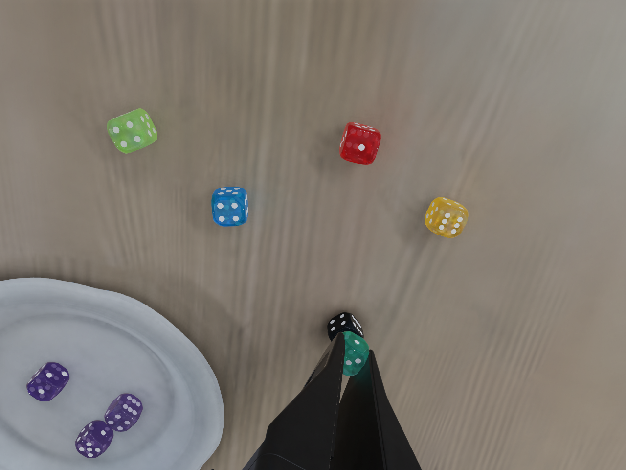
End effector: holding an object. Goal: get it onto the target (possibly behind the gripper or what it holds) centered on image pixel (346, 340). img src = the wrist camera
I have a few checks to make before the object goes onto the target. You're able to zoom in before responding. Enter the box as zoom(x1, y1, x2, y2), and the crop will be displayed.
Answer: zoom(310, 290, 410, 390)
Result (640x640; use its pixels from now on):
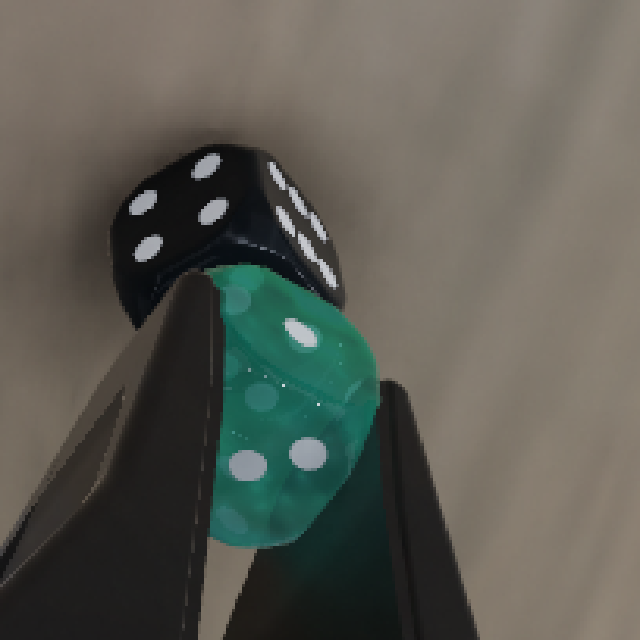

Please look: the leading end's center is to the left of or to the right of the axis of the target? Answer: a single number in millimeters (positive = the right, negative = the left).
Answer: +0.6

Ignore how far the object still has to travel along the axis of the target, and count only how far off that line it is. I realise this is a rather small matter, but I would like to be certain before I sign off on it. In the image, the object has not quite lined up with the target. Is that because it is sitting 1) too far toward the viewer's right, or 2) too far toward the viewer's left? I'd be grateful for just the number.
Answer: 1

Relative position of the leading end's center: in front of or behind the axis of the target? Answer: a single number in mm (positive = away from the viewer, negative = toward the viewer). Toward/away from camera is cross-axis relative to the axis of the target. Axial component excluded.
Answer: -5.0

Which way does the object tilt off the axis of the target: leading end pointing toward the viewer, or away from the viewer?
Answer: Away

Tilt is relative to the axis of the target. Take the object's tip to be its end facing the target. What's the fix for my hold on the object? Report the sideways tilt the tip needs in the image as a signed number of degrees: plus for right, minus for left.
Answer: -5°

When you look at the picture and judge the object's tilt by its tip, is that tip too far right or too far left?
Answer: The tip is too far right.

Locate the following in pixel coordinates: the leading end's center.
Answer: (247, 348)

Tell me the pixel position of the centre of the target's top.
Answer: (235, 323)

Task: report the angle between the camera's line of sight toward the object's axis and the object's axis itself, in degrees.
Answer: 33°

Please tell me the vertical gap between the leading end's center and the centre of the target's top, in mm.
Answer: 9.4 mm

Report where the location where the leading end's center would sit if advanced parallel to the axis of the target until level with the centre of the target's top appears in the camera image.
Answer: (235, 269)

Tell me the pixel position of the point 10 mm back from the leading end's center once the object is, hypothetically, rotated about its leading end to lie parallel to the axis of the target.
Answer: (261, 439)
